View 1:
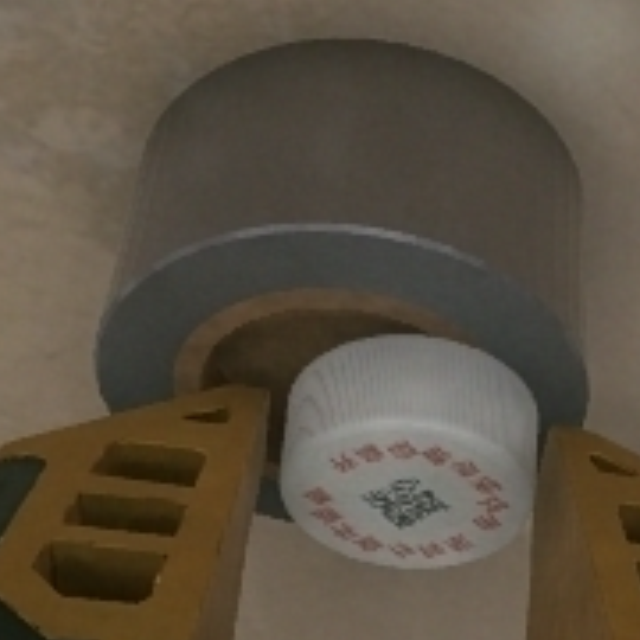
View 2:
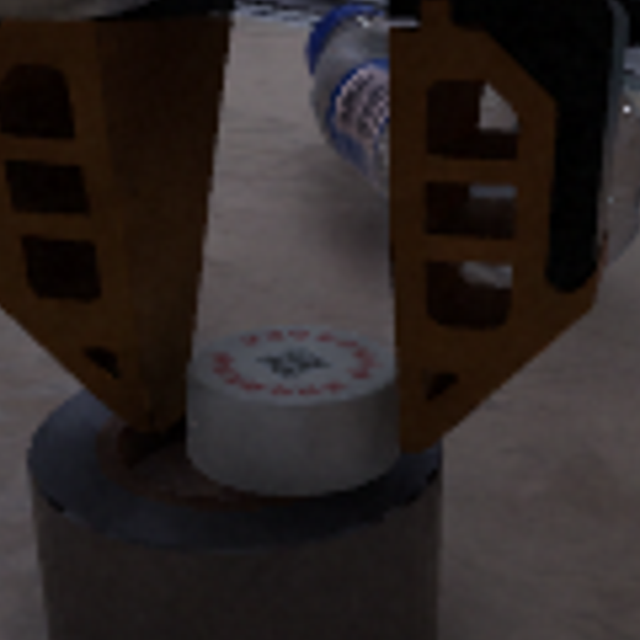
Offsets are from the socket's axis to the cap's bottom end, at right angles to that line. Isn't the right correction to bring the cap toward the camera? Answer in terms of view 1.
Yes
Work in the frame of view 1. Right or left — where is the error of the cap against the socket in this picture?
Right
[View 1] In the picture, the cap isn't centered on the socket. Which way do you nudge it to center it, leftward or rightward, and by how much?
Leftward, 9 mm
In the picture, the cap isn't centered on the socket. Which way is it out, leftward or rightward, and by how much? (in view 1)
Rightward, 9 mm
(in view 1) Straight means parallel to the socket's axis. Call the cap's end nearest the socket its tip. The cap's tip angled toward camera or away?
away
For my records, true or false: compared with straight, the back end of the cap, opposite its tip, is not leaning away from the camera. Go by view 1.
True
